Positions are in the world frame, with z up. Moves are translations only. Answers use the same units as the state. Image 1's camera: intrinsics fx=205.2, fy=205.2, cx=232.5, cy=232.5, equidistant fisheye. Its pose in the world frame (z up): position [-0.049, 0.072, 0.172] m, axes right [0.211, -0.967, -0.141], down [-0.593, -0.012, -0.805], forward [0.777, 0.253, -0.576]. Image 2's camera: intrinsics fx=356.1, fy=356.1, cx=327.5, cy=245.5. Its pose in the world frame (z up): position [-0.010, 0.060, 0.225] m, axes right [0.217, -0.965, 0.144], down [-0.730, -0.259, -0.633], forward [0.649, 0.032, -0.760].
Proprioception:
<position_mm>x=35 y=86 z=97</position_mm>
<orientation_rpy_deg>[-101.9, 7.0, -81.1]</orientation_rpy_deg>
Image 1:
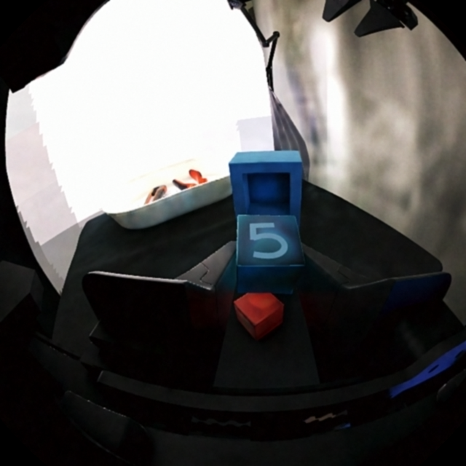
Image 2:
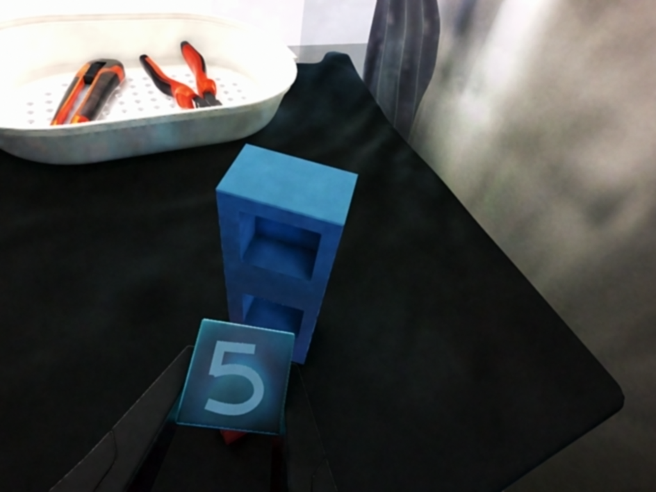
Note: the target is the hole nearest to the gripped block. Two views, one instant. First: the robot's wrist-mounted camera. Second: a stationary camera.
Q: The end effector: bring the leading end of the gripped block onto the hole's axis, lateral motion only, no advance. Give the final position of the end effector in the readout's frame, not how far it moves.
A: x=35 y=87 z=104
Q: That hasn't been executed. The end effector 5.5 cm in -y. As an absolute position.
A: x=35 y=31 z=97
